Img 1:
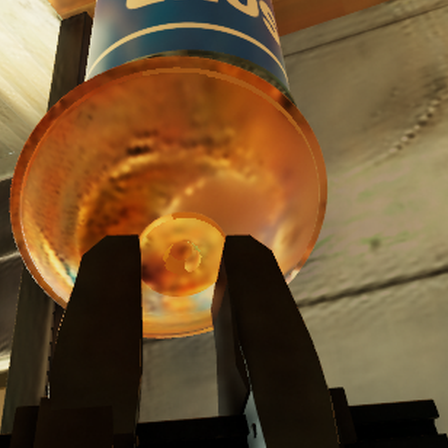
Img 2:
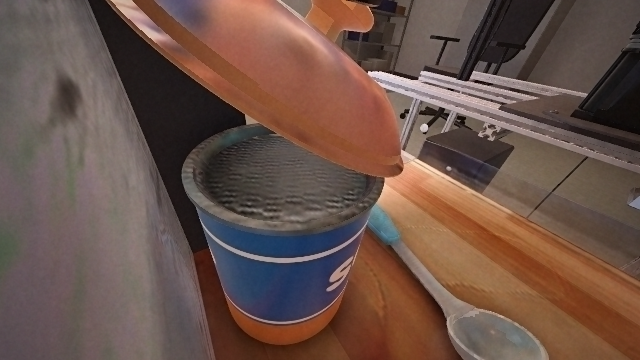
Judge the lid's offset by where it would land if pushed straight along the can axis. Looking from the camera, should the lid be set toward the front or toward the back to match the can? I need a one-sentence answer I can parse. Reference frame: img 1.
It should be set toward the back.
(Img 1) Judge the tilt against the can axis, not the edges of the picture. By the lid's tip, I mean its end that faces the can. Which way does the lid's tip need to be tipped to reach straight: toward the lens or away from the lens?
Toward the lens, by 28°.
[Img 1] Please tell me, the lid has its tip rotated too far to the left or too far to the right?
Too far to the left.
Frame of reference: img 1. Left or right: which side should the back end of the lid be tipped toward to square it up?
Left
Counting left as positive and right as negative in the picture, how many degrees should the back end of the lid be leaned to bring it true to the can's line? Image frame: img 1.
3°
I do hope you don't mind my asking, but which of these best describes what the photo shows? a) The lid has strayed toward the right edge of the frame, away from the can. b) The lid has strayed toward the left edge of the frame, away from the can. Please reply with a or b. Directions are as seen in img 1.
b
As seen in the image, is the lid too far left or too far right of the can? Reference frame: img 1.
Too far left
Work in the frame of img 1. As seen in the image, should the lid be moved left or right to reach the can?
Right
